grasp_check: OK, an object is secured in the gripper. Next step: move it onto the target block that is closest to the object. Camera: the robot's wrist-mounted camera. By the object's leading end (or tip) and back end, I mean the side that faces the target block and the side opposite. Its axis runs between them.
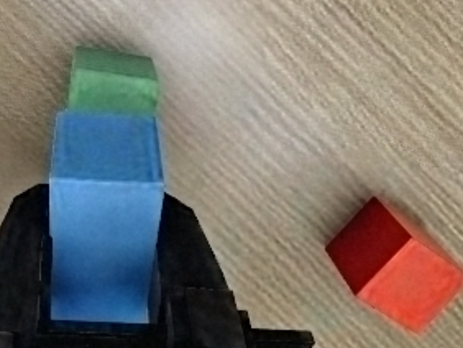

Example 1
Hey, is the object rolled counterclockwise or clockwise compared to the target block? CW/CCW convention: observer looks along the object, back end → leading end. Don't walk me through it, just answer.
counterclockwise
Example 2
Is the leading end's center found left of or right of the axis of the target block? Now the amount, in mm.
left, 1.4 mm
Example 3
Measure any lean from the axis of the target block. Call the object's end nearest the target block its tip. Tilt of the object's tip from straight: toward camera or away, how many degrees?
Toward, 15°
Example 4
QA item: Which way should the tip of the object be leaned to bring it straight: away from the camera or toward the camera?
The tip should be leaned 15° away from the camera.
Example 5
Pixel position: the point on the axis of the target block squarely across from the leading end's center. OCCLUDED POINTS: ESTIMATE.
[105, 179]
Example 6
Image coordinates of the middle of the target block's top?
[104, 156]
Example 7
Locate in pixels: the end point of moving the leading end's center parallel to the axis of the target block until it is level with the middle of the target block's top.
[100, 166]
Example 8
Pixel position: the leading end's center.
[100, 190]
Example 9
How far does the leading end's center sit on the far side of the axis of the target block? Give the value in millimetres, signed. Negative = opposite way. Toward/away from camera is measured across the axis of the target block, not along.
3.6
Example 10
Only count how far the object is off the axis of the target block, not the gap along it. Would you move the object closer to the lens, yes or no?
Yes
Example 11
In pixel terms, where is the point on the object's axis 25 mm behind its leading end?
[100, 254]
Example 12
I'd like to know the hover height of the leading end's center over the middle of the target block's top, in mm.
16.4 mm
